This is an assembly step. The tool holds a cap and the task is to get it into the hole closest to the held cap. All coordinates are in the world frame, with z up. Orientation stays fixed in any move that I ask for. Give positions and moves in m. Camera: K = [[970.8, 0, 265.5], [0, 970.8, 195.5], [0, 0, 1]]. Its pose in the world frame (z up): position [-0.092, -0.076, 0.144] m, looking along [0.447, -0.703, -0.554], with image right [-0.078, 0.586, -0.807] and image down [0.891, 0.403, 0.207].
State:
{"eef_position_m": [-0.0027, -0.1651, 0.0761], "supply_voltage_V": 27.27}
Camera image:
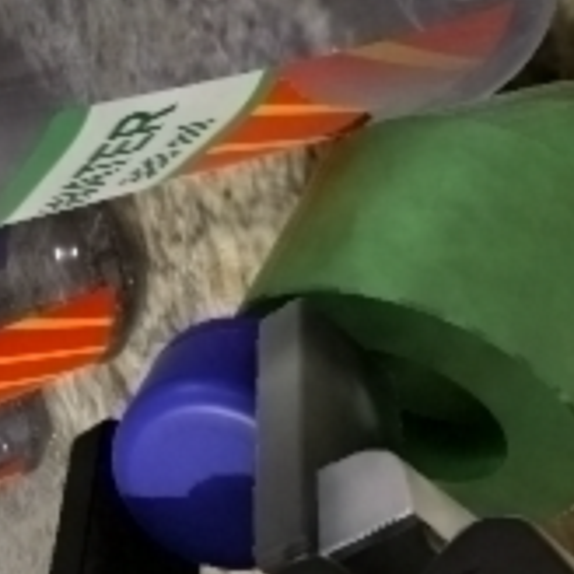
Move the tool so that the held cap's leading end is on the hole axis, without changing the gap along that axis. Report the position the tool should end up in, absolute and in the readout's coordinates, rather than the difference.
[0.0025, -0.1491, 0.0644]

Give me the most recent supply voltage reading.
27.27 V
